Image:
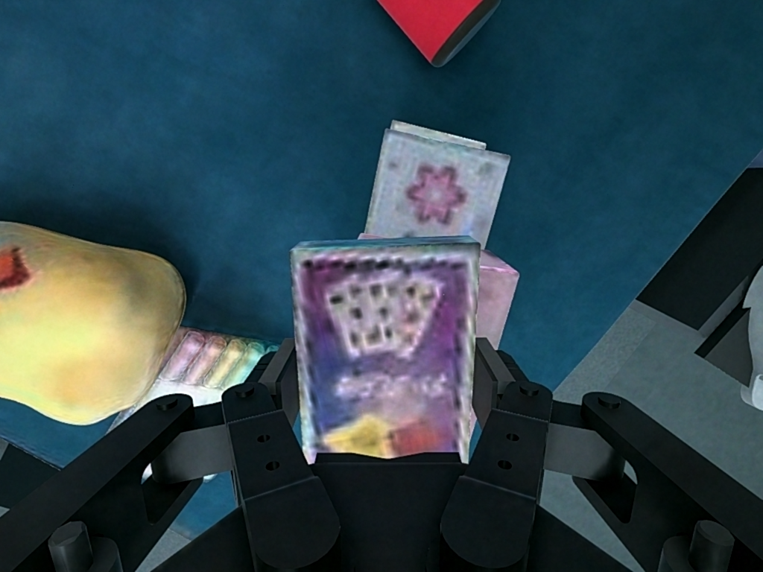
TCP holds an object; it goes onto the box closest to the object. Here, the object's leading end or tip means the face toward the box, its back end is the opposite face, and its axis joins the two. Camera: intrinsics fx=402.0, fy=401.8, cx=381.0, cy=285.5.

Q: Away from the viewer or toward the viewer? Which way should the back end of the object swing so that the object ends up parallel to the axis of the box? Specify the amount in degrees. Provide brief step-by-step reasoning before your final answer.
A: If it were straight, the object would be seen about 25° from end-on
It's seen about 25° from end-on
Its back end leans 25 - 25 = 0°
Final answer: 0 degrees

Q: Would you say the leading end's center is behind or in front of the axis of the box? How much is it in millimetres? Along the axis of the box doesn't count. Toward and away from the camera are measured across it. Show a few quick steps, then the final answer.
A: Leading end at (384, 356), box at (404, 375)
Gap along the axis ≈ 2.9 mm
Pushed straight on, it lands at (384, 353)
Its miss has a component of 22.8 px toward the viewer
Scale that way ≈ 2.27 px/mm
Offset = 22.8 / 2.27 = 10.0 mm
Final answer: in front, 10.0 mm

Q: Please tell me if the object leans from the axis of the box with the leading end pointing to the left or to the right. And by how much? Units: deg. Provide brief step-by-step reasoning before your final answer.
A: Leading end at (384, 356)
10 mm back along its center line: (385, 367)
If it were straight, that would be at (384, 367)
The difference has a component of 0.4 px to the right
At about 2.72 px/mm, that's 0.4 / 2.72 = 0.1 mm
Its back end leans asin(0.1 / 10) = 1° that way, so its leading end points to the left
Final answer: left, 1 degree

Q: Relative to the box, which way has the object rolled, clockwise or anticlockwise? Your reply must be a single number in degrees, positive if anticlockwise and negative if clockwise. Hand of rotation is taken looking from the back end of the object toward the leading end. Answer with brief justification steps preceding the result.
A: Across its leading end, its midline runs from (305, 356) to (464, 355)
Matched to the box, that would run from (306, 341) to (461, 370)
So it's rolled about 11° anticlockwise
Final answer: 11
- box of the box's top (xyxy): [304, 238, 521, 490]
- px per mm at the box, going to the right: 2.5
